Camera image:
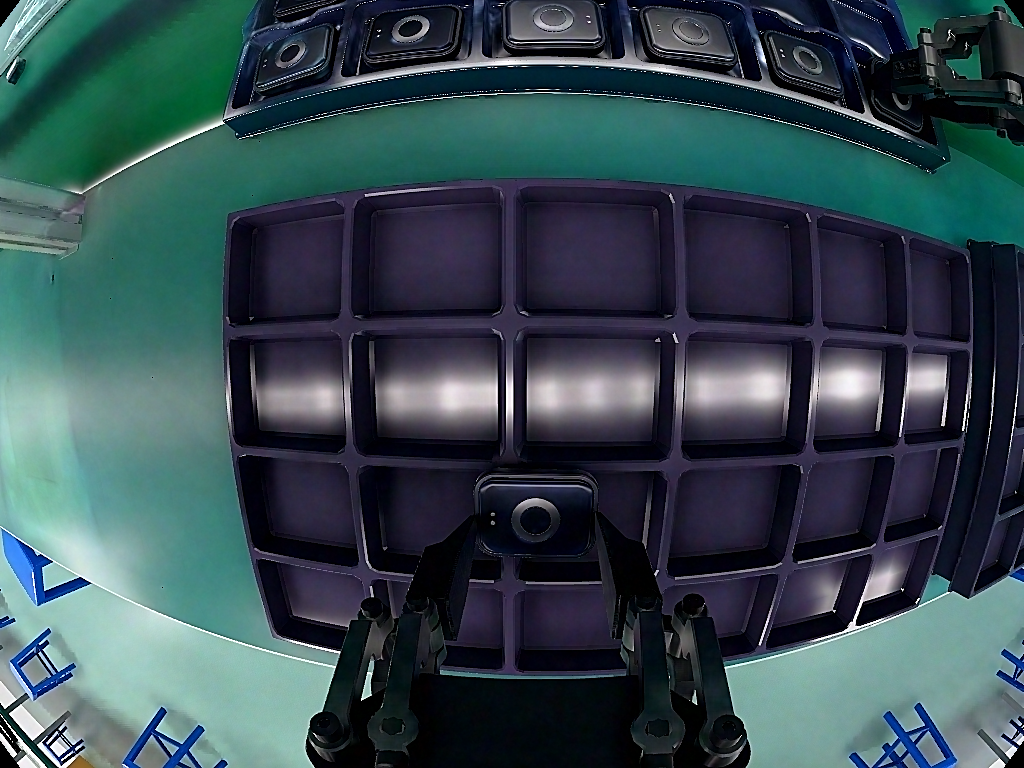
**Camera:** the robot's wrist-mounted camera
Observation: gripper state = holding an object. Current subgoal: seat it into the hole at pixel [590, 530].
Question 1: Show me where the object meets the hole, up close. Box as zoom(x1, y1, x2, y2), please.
zoom(300, 250, 710, 660)
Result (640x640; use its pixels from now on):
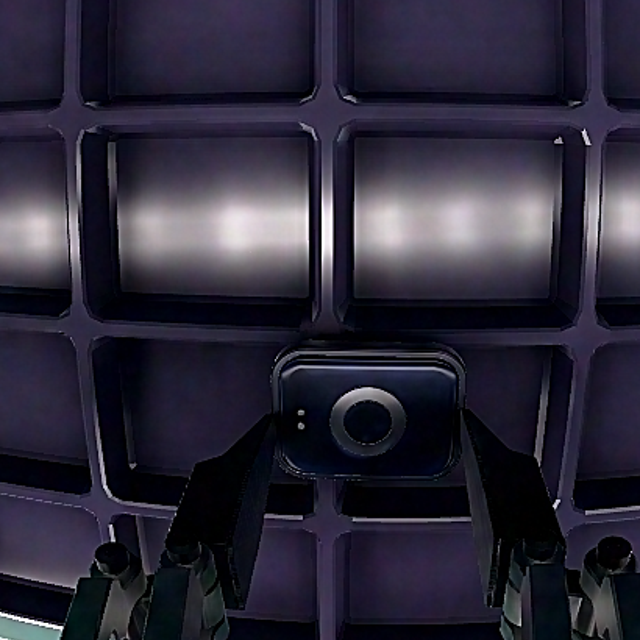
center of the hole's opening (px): (453, 438)
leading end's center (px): (368, 406)
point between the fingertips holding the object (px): (367, 419)
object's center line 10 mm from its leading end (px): (367, 421)
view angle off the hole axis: 27°
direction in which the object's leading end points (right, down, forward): [0.07, -0.11, 0.99]
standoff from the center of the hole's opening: 2.9 mm
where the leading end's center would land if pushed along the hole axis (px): (368, 402)
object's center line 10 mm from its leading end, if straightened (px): (368, 421)
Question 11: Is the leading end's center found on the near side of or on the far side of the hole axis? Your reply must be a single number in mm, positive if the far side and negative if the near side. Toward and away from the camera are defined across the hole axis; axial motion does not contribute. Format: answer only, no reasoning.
-14.8
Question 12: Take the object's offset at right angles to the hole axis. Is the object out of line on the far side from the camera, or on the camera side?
On the camera side, 14.8 mm.
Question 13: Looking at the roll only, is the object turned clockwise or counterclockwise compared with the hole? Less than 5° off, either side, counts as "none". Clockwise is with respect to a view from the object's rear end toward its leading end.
none
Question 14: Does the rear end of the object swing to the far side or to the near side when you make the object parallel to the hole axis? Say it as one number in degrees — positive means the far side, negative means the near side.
0
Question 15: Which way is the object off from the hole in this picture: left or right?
left
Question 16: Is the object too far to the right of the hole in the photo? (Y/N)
N
